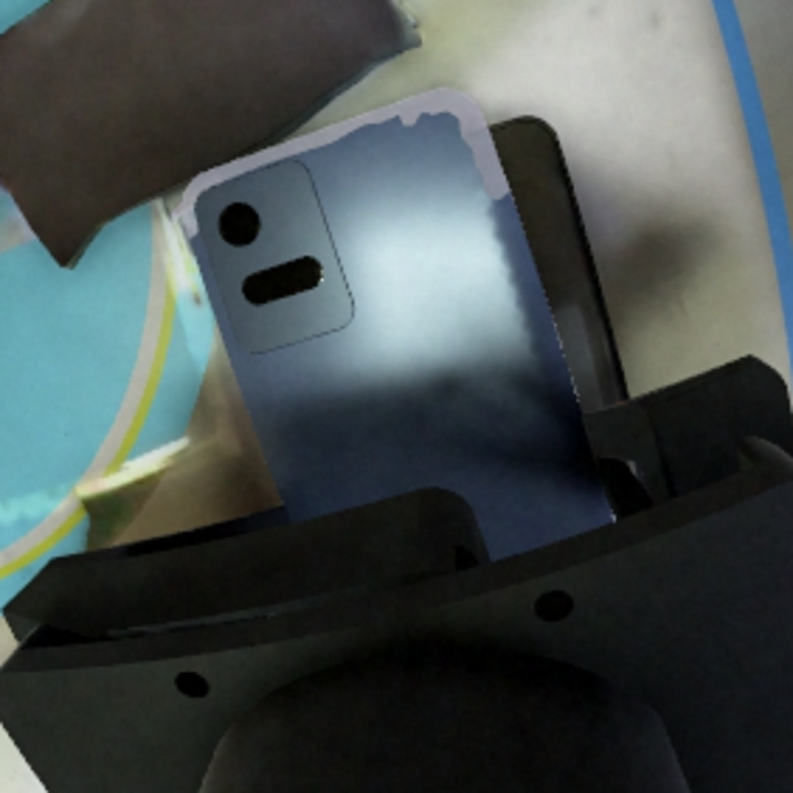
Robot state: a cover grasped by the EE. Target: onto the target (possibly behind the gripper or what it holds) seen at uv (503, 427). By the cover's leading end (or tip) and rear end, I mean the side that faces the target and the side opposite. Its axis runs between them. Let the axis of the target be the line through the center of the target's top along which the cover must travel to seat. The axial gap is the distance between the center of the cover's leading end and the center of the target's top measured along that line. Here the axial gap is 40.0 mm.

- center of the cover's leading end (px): (433, 472)
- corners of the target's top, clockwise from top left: (279, 185), (551, 104), (676, 605), (446, 694)
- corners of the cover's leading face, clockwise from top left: (177, 197), (474, 91), (658, 685), (391, 756)
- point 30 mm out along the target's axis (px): (534, 459)
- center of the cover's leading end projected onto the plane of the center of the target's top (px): (409, 425)
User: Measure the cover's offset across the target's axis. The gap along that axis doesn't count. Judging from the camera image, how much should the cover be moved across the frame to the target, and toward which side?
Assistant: 26.8 mm toward the right
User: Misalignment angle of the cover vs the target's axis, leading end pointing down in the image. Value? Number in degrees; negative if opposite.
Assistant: 0
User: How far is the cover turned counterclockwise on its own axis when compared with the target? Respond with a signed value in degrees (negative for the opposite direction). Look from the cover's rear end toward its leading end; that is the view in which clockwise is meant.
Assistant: 2
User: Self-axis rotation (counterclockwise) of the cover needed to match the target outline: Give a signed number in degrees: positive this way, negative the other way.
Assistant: -2
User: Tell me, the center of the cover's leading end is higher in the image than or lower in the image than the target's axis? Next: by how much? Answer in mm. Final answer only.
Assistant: higher, 1.8 mm
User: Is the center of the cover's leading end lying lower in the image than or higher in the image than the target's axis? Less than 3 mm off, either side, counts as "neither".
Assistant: neither
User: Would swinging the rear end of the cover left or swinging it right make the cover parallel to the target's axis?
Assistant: right
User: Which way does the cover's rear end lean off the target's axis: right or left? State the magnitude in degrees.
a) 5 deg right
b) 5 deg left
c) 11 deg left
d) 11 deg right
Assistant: c
